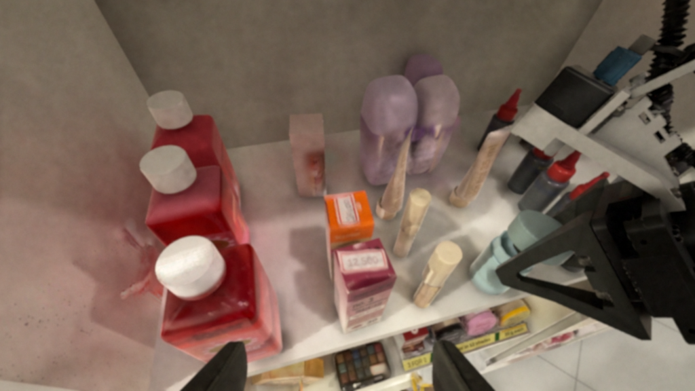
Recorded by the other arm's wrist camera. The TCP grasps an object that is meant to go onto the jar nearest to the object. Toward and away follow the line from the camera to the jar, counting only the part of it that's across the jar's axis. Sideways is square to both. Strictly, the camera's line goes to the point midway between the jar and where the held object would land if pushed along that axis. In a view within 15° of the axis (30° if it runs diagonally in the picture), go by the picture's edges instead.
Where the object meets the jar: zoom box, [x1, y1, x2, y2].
[440, 190, 610, 360]
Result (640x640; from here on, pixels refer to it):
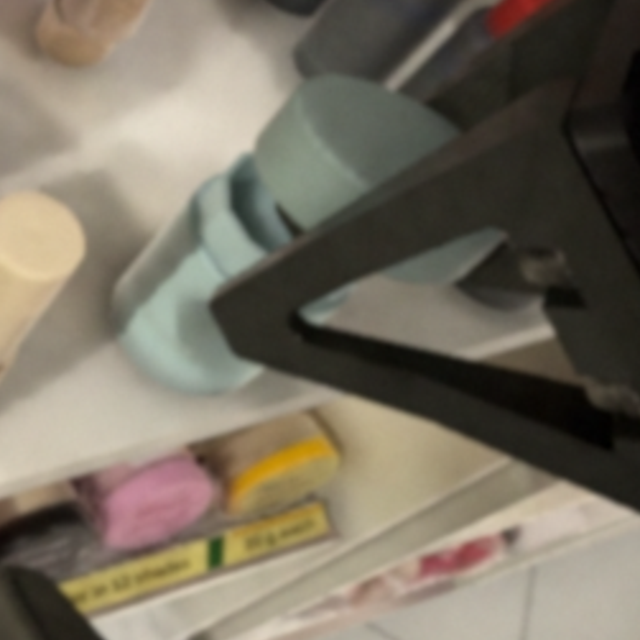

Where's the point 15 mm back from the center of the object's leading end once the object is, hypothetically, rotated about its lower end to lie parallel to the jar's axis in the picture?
(396, 162)

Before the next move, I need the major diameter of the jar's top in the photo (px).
176 px

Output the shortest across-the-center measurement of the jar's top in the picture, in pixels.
113 px

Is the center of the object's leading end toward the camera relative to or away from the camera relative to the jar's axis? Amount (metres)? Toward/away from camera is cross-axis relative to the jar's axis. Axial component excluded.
toward, 0.0208 m

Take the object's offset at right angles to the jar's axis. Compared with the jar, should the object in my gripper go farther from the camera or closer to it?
It should go farther from the camera.

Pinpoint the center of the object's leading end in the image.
(353, 201)

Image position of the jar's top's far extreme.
(341, 173)

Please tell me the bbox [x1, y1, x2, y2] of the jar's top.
[222, 147, 380, 281]

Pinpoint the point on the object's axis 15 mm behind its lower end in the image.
(402, 150)

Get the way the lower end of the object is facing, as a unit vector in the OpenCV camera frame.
[-0.23, 0.76, 0.61]

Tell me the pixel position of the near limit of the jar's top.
(256, 253)

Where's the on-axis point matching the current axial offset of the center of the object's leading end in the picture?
(381, 131)

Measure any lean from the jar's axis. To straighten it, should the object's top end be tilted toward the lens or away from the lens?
Toward the lens, 16.2 degrees.

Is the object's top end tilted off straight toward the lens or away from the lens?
Away from the lens, 16.2 degrees.

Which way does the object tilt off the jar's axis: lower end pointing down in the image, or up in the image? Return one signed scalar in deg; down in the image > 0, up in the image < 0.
2.4

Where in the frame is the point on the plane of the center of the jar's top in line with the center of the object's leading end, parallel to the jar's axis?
(271, 278)

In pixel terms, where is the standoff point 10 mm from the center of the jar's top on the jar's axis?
(322, 190)

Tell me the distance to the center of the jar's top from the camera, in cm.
29.7 cm

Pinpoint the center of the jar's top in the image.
(300, 211)

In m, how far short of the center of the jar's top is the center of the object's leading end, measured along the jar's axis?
0.0343 m
